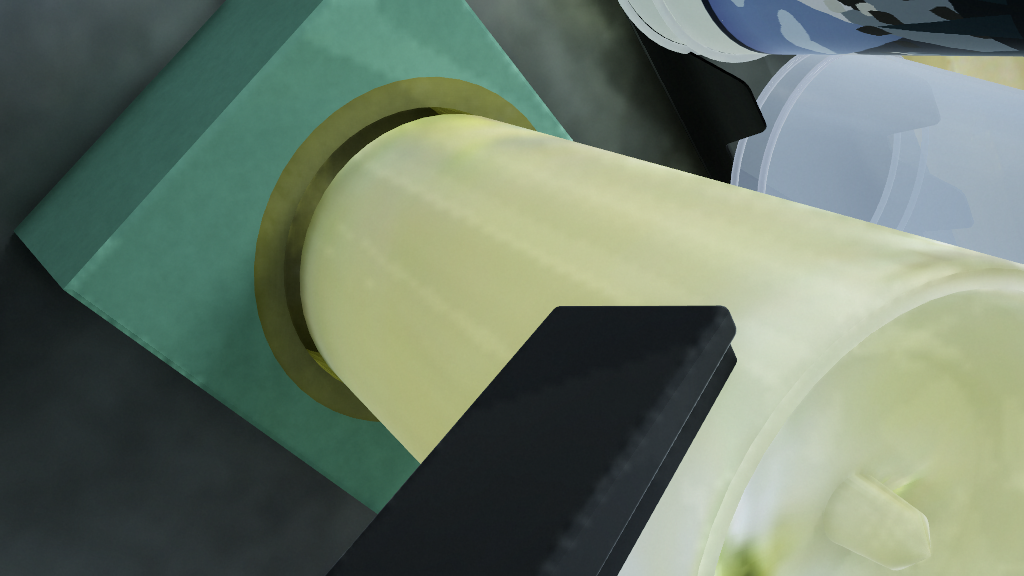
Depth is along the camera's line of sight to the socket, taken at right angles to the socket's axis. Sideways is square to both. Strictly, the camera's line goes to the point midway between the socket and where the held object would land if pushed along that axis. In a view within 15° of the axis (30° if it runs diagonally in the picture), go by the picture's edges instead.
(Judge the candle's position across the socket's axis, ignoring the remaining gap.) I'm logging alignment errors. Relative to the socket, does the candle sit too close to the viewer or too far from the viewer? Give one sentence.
It sits too close to the viewer.

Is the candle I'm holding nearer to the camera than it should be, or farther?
It's nearer than it should be.

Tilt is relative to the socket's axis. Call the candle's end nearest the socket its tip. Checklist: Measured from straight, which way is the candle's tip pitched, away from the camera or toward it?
The tip is pitched 8.0° away from the camera.

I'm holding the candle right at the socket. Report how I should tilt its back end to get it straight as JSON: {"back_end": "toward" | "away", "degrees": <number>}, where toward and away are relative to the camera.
{"back_end": "away", "degrees": 8.0}
